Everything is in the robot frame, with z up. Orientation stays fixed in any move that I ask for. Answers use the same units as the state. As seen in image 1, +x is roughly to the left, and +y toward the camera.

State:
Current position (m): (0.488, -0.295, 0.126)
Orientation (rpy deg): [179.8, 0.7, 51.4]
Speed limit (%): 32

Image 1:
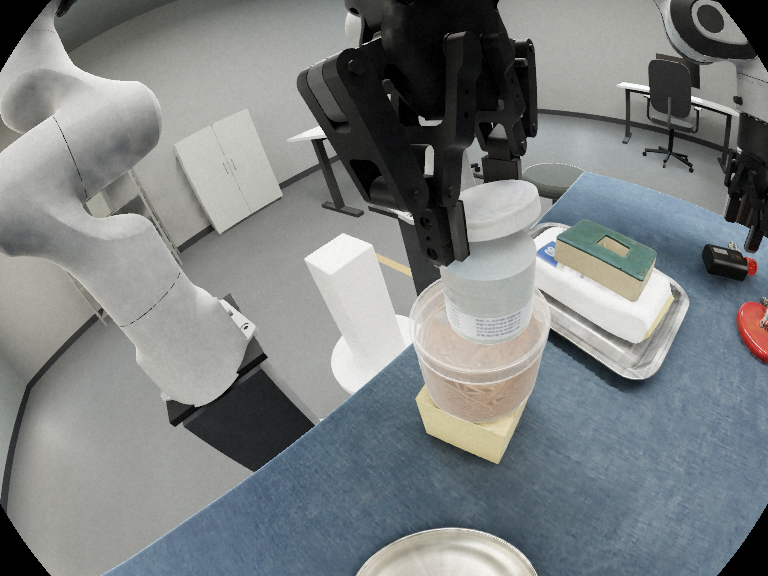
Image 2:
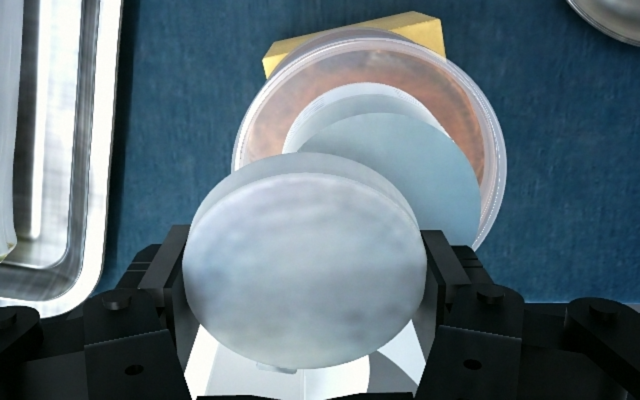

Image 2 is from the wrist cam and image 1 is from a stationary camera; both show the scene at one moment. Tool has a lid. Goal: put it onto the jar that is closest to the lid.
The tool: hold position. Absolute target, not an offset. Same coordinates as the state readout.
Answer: (0.488, -0.295, 0.126)

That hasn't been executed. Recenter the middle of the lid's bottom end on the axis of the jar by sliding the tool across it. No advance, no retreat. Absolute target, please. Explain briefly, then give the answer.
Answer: Now at (0.488, -0.295, 0.126)
Move by (0.005, 0.017, 0.000)
x: 0.488 + 0.005 = 0.493
y: -0.295 + 0.017 = -0.278
z: 0.126 + 0.000 = 0.126
Answer: (0.493, -0.278, 0.126)

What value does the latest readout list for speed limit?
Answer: 32%
